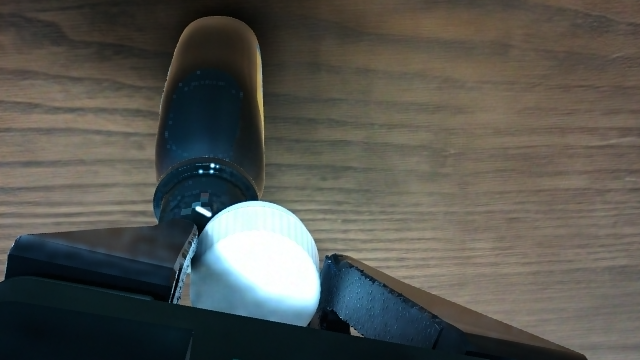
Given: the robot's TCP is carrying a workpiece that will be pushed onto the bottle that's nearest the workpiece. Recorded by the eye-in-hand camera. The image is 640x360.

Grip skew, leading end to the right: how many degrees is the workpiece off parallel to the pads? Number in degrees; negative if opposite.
+1
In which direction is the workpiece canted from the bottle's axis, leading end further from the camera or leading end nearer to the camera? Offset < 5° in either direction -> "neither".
further
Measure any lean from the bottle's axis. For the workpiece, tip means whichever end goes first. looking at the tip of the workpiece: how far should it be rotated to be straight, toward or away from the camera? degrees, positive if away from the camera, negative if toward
-14°
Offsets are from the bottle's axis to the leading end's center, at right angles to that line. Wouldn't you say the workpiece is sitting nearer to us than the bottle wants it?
Yes
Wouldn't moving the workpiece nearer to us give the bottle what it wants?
No
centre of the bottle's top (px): (202, 240)
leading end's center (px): (255, 254)
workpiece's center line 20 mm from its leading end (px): (255, 292)
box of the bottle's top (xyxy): [155, 202, 249, 276]
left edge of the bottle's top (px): (155, 238)
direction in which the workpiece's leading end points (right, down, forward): [-0.09, -0.32, 0.94]
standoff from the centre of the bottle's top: 8 mm
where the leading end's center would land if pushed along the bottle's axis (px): (255, 235)
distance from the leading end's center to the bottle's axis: 14 mm
